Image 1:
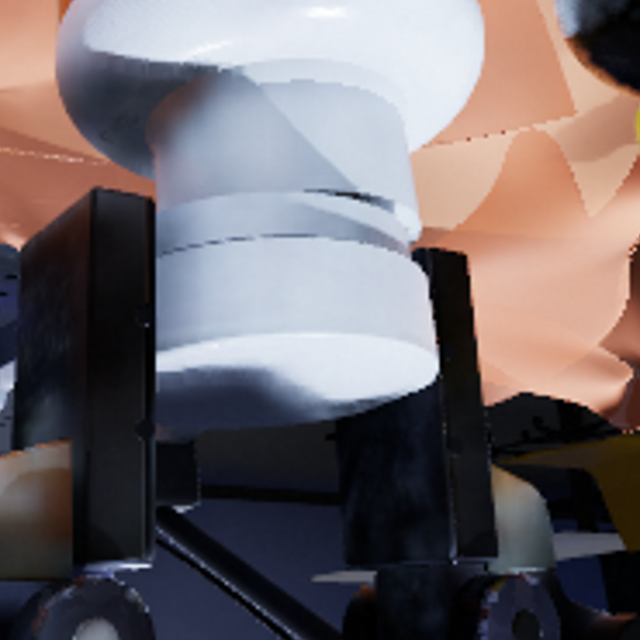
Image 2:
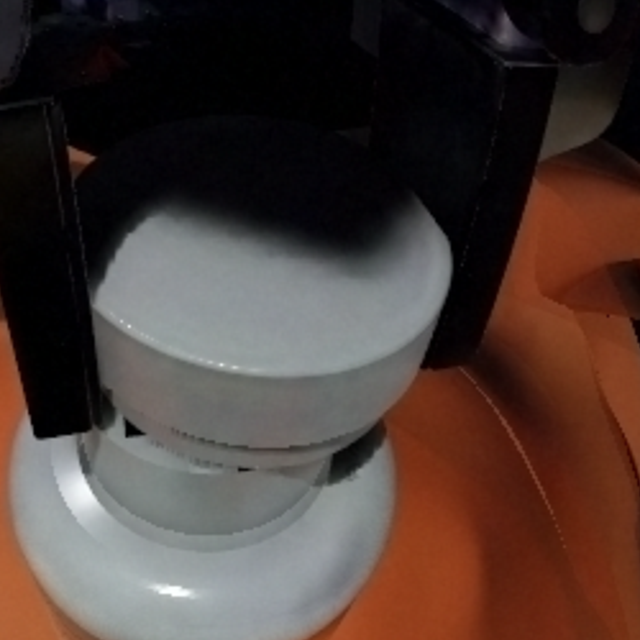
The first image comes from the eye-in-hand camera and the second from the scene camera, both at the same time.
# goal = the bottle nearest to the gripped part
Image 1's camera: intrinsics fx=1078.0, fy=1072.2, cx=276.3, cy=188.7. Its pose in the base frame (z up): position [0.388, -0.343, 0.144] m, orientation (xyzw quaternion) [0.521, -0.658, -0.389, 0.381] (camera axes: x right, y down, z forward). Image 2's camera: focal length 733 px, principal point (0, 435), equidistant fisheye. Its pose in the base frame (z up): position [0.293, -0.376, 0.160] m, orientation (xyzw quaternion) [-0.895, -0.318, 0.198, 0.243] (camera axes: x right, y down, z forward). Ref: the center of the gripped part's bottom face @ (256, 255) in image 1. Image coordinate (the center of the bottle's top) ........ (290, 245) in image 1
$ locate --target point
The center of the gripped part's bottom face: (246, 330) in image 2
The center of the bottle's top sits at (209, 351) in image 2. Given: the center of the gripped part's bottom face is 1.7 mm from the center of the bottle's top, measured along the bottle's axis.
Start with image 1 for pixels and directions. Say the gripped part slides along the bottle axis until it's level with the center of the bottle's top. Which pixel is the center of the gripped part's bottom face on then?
(255, 243)
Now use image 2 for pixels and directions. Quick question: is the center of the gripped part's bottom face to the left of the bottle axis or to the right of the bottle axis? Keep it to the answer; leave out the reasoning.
right
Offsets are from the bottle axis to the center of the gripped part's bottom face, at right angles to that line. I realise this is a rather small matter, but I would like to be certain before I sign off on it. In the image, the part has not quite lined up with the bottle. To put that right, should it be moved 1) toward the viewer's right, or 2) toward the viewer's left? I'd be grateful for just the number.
2
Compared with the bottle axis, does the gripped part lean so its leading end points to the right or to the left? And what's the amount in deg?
left, 1°
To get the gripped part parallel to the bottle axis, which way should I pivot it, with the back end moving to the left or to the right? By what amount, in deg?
left, 1°
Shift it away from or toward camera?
Toward
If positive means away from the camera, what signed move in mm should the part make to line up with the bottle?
-2.2 mm
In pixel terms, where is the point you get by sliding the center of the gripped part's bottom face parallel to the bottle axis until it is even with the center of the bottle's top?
(245, 339)
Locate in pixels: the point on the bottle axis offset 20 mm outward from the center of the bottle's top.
(211, 213)
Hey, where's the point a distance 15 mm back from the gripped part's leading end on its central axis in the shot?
(256, 227)
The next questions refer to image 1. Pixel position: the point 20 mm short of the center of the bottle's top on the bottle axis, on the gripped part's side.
(308, 405)
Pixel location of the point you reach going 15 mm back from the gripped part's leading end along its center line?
(265, 376)
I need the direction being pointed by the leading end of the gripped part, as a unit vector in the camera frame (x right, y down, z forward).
[-0.08, -0.90, 0.42]
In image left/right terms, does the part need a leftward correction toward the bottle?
No
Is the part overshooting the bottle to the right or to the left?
left
